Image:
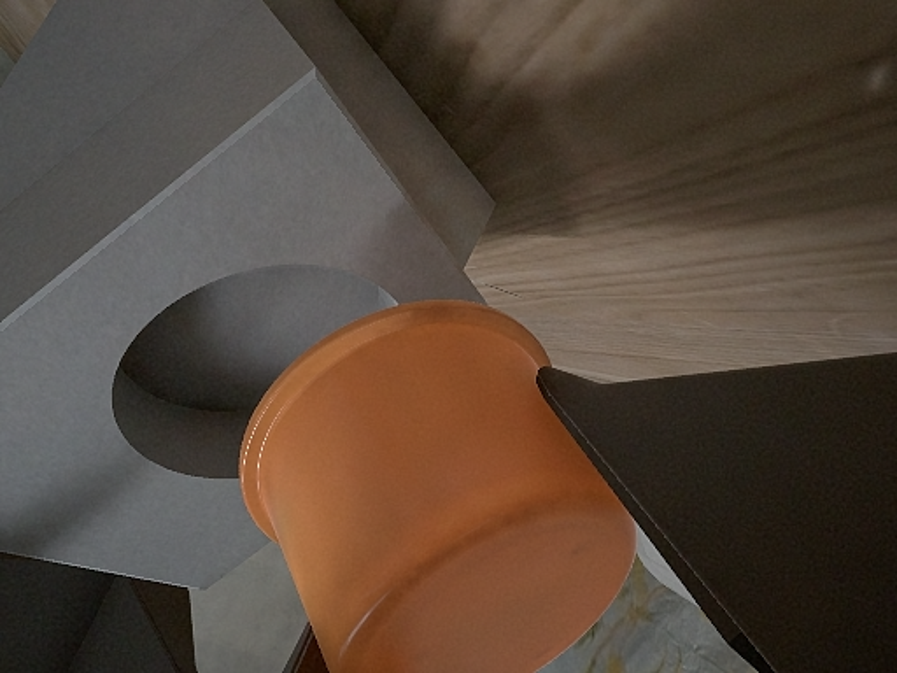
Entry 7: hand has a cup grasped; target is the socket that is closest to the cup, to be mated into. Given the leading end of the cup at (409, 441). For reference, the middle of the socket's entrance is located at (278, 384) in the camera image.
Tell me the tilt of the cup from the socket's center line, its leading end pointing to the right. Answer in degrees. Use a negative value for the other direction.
+1

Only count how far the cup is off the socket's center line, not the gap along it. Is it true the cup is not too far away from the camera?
Yes

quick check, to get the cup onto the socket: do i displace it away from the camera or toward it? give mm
away from the camera, 5.1 mm

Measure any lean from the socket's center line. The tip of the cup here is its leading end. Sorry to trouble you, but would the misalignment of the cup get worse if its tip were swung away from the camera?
Yes

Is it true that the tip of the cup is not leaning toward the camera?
Yes

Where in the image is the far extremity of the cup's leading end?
(439, 531)

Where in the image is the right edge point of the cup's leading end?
(550, 378)

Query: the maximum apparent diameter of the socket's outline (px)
308

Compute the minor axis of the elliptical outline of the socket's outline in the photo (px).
202

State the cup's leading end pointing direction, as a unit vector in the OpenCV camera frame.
[-0.39, -0.53, 0.75]

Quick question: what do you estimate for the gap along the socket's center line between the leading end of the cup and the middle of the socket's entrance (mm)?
31.4

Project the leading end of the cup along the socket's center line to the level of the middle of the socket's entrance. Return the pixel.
(356, 336)

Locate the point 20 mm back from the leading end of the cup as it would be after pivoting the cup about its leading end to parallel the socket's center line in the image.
(454, 530)

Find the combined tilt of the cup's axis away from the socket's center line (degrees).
10
